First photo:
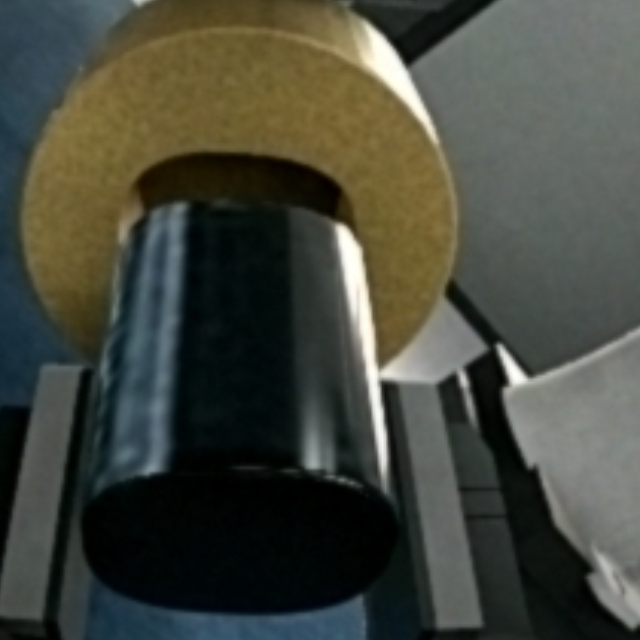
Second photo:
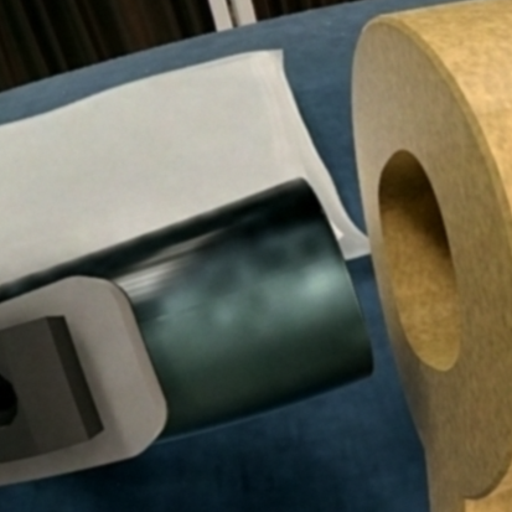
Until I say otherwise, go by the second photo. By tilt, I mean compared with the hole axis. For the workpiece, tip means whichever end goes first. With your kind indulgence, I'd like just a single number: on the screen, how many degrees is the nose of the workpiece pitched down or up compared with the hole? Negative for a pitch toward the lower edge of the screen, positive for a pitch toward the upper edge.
+9°

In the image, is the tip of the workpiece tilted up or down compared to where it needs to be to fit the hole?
up

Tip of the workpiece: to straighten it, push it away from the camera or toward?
Toward
